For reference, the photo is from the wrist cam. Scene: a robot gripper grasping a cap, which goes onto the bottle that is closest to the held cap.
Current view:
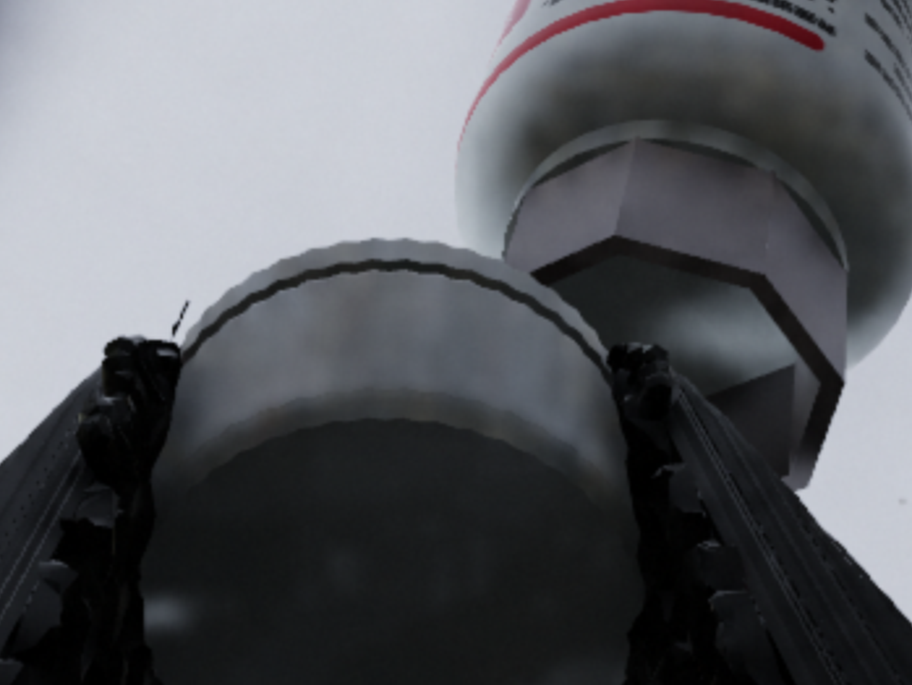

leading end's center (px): (392, 433)
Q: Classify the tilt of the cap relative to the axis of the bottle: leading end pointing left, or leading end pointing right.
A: left
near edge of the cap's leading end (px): (430, 234)
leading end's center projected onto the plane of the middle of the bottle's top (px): (425, 343)
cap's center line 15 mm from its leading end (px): (388, 615)
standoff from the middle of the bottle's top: 8.7 mm
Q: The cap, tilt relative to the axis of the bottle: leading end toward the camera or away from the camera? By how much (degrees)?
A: away, 7°
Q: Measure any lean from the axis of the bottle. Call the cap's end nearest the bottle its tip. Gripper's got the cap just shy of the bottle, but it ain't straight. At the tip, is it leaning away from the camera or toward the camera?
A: Away
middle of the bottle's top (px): (651, 387)
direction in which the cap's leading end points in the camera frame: [0.03, -0.40, 0.92]
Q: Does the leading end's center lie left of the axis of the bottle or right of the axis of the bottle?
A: left
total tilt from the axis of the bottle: 15°
